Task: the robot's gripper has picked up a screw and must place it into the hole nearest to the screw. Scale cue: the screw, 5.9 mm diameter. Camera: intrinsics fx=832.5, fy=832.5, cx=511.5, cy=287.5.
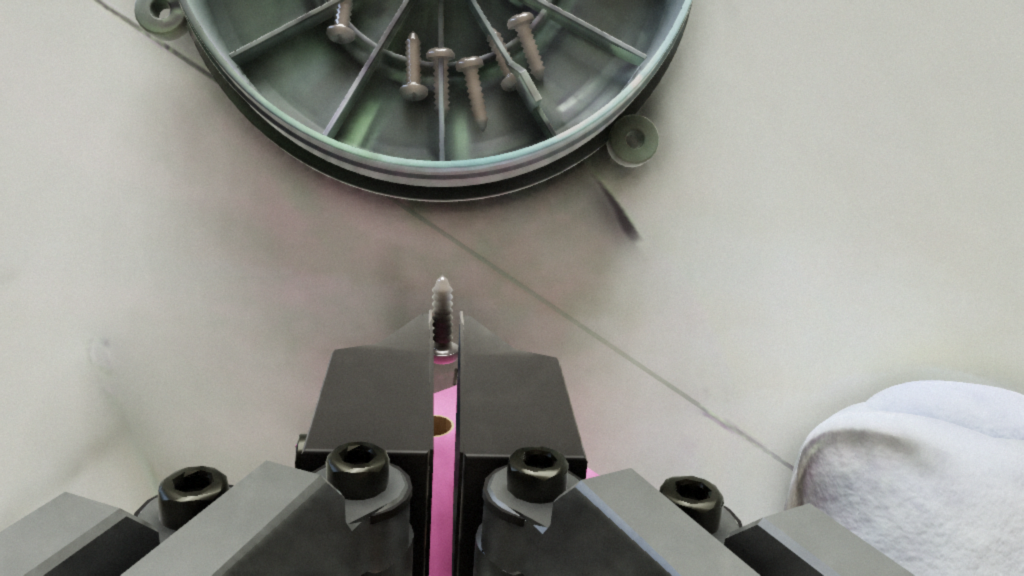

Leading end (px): (442, 359)
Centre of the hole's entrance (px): (433, 425)
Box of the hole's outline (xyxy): [414, 416, 451, 435]
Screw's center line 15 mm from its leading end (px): (442, 277)
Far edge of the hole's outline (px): (432, 415)
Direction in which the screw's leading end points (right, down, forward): [-0.03, 0.93, 0.38]
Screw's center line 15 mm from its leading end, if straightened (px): (441, 278)
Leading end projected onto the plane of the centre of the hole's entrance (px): (444, 437)
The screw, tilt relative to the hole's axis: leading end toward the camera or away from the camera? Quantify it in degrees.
0°
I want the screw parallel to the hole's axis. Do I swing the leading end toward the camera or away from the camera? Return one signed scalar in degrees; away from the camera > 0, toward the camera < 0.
0
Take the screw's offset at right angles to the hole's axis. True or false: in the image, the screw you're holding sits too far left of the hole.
False
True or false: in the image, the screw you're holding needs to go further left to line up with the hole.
True
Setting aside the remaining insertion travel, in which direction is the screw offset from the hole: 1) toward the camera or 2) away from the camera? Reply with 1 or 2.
1
